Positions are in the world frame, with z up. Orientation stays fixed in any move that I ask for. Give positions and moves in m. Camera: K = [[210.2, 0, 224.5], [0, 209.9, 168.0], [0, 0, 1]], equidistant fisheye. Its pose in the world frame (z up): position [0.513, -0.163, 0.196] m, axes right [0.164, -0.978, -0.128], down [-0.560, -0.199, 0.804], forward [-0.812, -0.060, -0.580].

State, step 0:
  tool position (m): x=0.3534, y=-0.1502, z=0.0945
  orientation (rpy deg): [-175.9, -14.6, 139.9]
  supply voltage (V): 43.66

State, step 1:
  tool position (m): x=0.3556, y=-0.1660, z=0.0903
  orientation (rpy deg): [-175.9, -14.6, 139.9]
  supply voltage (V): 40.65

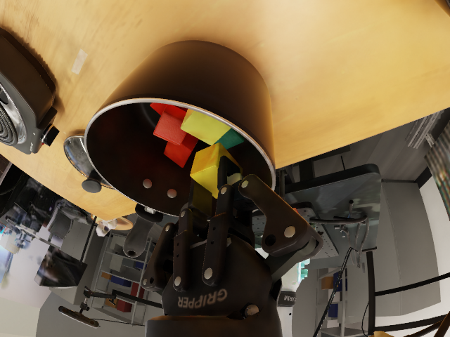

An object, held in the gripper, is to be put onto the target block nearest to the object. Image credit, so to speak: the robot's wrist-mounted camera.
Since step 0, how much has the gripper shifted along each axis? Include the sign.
x=0.0022, y=-0.0158, z=-0.0042
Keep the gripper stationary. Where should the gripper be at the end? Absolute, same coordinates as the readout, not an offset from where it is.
x=0.3556, y=-0.1660, z=0.0903
